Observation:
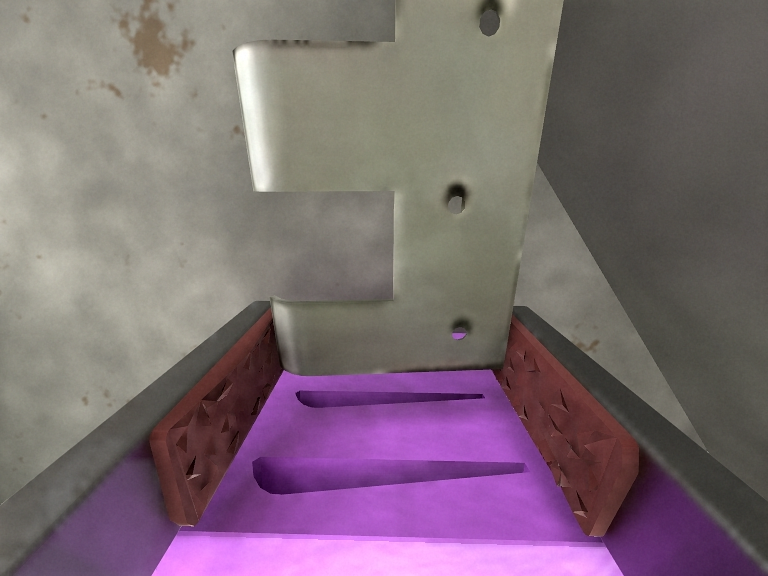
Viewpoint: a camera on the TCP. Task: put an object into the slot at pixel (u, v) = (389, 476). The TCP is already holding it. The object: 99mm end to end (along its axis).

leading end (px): (390, 370)
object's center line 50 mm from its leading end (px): (391, 120)
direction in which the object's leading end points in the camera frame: [0.00, 0.94, 0.34]
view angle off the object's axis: 54°
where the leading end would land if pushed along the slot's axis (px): (389, 433)
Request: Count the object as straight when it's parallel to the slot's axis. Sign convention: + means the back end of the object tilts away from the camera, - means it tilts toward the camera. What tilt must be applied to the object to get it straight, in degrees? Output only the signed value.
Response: +11
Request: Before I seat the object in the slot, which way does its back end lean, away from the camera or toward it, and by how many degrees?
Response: Toward the camera, by 11 degrees.
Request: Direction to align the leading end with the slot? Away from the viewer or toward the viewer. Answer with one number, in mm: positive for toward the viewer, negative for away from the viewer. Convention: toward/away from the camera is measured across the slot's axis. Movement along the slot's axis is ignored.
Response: 12.6
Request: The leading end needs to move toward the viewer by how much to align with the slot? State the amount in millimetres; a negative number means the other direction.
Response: 12.6
